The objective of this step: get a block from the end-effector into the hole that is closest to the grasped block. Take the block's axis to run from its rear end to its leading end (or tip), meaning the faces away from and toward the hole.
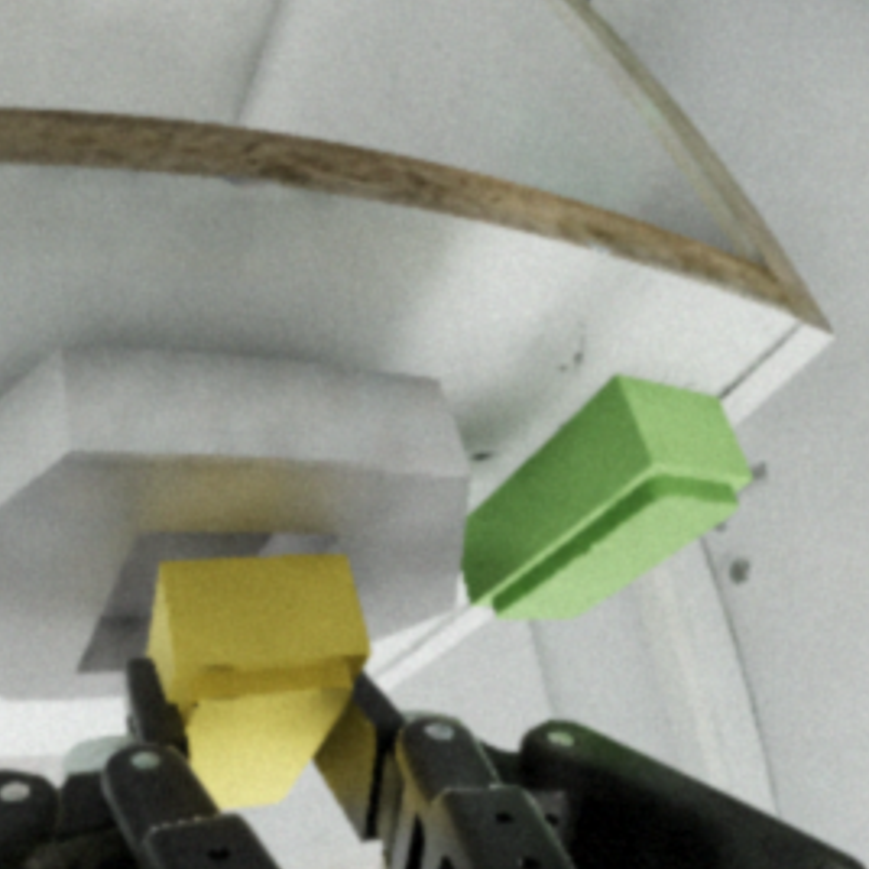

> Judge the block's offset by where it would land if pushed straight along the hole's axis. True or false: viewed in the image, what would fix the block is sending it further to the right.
False
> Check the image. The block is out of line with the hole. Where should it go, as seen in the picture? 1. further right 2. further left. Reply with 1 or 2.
2
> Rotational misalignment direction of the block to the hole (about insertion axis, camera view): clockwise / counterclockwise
counterclockwise
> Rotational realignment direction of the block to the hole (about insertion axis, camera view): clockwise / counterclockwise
clockwise
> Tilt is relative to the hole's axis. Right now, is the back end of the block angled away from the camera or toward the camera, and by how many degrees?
Toward the camera, 8 degrees
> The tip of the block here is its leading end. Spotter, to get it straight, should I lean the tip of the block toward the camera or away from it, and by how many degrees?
Toward the camera, 8°
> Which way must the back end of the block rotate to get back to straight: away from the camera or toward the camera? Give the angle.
Away from the camera, 8°
